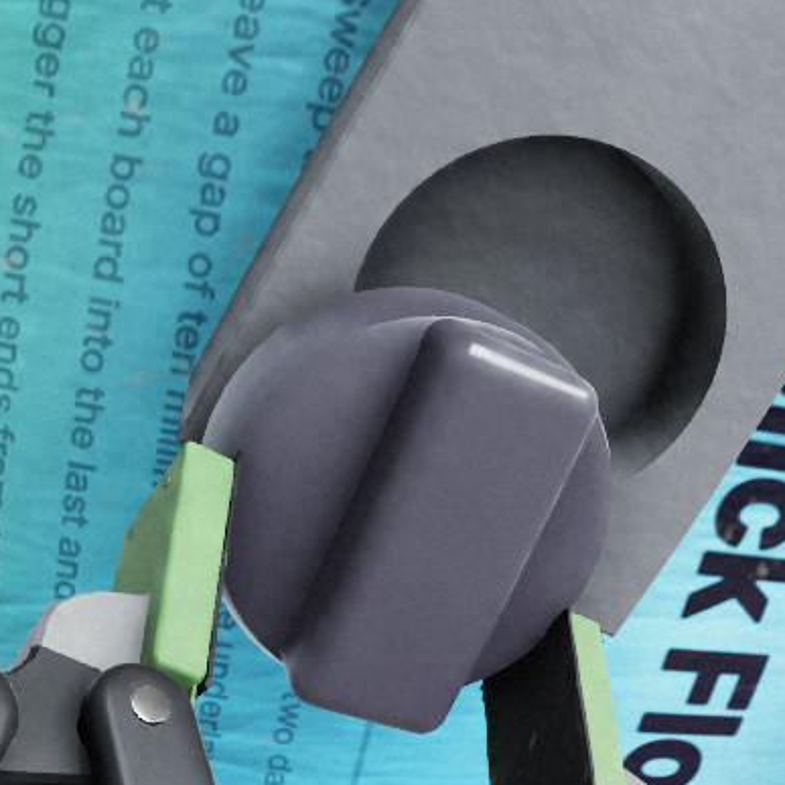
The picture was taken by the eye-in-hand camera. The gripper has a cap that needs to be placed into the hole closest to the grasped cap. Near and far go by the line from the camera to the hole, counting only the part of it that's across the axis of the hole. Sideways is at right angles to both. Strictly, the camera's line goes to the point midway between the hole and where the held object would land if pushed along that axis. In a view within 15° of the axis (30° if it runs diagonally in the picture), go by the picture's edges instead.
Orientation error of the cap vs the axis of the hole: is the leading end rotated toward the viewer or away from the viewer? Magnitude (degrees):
away, 1°
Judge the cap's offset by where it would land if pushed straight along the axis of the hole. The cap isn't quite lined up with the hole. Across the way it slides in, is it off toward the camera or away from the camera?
away
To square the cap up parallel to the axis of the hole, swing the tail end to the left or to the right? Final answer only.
left
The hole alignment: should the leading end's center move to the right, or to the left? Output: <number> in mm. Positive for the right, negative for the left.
31.6
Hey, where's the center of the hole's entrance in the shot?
(545, 331)
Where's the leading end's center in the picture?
(394, 482)
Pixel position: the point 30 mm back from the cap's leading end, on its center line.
(451, 556)
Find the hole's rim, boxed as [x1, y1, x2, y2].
[347, 135, 726, 509]
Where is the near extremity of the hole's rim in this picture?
(466, 153)
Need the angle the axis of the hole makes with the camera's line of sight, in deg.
22°
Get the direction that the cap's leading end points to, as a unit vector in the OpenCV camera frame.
[-0.26, -0.16, 0.95]
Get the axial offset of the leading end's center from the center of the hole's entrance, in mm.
7.4 mm
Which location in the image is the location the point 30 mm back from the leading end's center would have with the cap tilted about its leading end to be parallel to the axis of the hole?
(418, 578)
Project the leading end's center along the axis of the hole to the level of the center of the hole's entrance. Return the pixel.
(390, 463)
